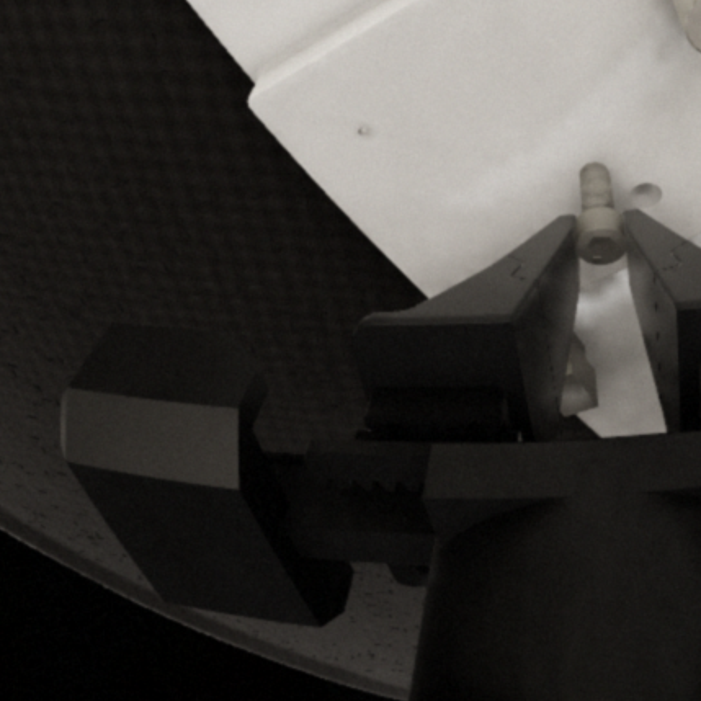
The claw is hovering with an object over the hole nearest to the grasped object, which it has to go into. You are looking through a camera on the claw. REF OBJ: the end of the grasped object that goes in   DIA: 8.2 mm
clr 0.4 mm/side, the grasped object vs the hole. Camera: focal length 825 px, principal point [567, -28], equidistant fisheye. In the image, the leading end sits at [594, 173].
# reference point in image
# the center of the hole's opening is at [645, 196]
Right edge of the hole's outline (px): [661, 193]
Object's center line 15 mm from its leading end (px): [598, 210]
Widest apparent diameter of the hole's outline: 32 px
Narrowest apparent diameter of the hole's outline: 24 px
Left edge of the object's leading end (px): [579, 176]
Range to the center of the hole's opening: 23.1 cm
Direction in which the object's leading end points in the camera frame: [-0.04, -0.42, 0.91]
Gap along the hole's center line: 1.5 mm
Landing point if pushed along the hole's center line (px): [594, 170]
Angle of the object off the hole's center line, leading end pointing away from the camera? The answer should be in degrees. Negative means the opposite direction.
-1
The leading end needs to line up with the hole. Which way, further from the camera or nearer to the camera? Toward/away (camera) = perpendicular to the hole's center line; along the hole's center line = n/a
Further
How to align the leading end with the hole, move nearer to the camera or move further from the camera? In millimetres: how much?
12.0 mm further
